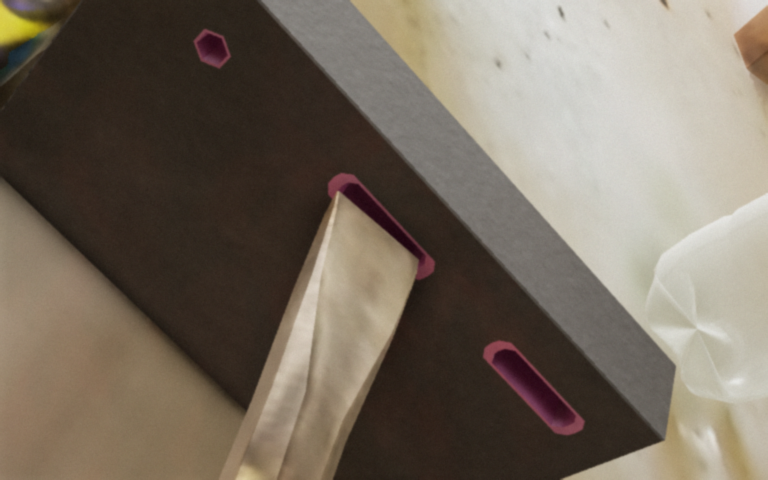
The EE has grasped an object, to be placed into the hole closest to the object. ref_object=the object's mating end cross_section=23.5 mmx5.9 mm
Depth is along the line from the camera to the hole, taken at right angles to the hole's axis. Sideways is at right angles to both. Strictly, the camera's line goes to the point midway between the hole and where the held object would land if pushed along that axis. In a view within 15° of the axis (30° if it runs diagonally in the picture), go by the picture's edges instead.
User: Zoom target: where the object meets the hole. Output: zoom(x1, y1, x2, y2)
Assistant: zoom(40, 40, 480, 480)
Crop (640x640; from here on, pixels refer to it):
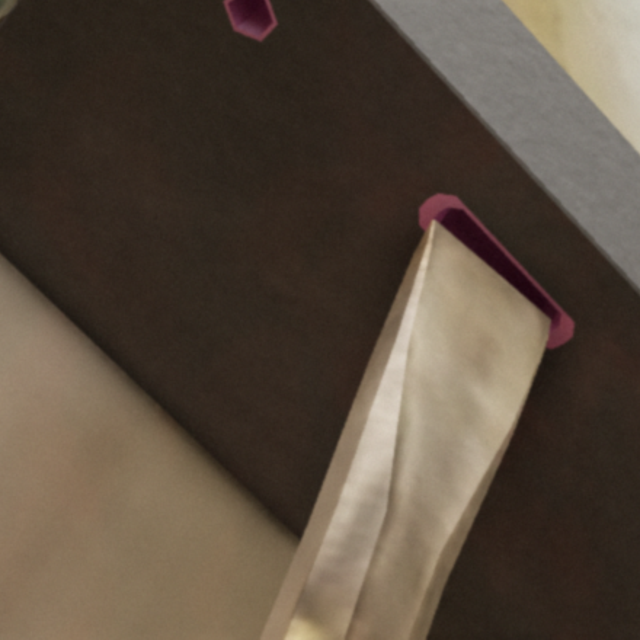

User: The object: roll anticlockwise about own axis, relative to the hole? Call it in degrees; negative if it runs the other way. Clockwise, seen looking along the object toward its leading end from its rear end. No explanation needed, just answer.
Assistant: 0.8

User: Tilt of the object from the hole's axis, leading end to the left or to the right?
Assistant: Left

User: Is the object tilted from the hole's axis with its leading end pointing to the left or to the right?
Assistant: Left

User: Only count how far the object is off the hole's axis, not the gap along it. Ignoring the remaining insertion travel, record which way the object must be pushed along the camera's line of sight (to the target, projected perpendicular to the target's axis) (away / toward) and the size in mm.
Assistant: Away, 3 mm

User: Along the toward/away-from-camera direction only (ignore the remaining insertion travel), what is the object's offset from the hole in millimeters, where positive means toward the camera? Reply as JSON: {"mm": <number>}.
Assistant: {"mm": 3}

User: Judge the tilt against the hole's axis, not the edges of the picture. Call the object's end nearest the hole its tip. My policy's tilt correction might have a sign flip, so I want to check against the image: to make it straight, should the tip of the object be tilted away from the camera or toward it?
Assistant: The tip should be tilted away from the camera.

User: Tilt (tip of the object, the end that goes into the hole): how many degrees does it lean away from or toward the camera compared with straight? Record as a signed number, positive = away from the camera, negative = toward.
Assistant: -2.7°
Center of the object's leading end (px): (492, 271)
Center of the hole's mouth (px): (496, 272)
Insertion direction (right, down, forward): [0.34, -0.54, 0.77]
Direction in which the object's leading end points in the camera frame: [0.25, -0.64, 0.73]
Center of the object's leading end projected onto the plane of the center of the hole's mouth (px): (501, 257)
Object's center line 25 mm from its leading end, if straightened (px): (425, 372)
